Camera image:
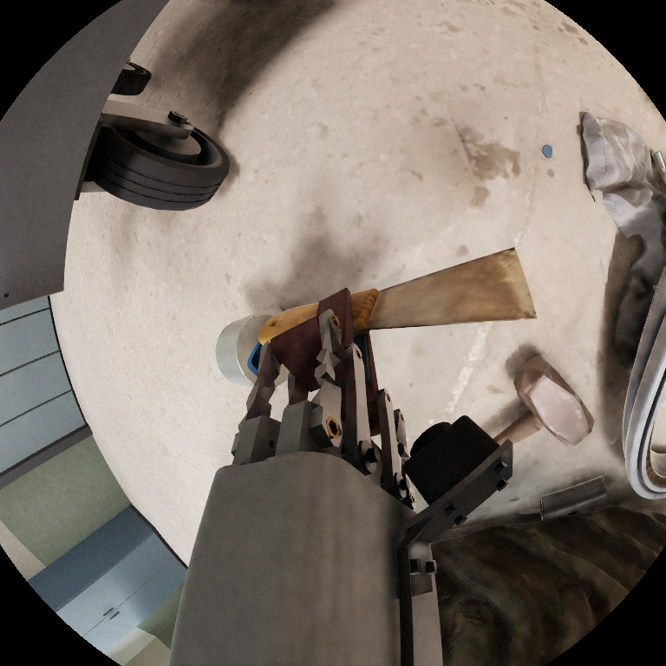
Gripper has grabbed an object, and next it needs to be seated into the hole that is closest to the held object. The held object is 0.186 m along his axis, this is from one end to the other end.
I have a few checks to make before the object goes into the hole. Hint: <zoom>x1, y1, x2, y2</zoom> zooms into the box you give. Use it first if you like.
<zoom>250, 260, 440, 450</zoom>
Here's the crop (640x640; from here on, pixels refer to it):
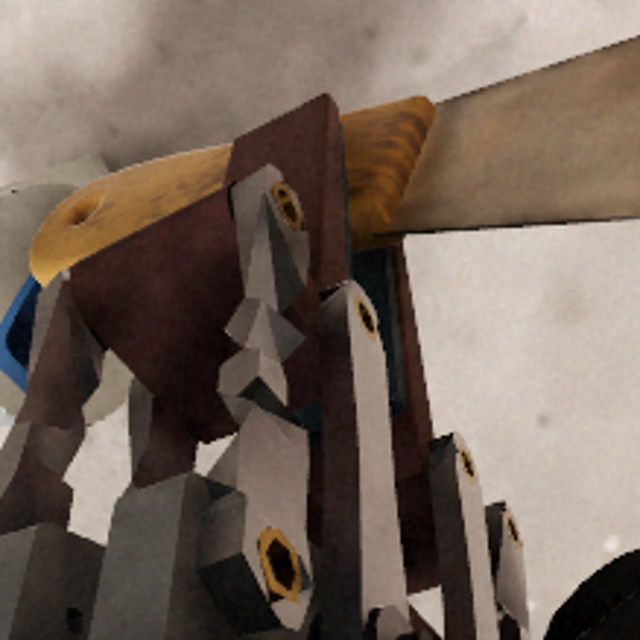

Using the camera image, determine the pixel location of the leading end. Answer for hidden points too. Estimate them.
(61, 246)

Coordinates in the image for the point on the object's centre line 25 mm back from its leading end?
(129, 230)

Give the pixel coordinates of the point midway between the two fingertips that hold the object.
(316, 180)

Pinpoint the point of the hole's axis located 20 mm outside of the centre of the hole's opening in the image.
(113, 301)

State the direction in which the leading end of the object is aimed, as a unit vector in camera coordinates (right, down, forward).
[-0.78, 0.15, 0.61]

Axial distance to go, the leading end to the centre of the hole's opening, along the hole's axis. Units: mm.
6.9 mm

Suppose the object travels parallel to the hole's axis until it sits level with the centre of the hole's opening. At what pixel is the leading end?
(45, 249)

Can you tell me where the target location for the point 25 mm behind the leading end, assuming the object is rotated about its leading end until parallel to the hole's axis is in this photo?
(125, 235)

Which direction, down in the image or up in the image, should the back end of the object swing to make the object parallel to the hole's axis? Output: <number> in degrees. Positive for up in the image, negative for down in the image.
-2.6

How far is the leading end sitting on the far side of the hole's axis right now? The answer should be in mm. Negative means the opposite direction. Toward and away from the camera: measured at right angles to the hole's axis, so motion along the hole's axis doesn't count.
-3.7

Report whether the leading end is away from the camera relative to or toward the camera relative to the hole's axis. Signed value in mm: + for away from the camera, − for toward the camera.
-3.7

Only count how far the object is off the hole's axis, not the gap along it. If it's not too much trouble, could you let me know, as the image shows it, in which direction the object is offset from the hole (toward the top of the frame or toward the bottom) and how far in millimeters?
Toward the top of the frame, 14.6 mm

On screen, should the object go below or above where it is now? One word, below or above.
below

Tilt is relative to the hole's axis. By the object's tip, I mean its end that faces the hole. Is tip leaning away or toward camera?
toward

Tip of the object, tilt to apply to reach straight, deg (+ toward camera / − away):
-2.6°
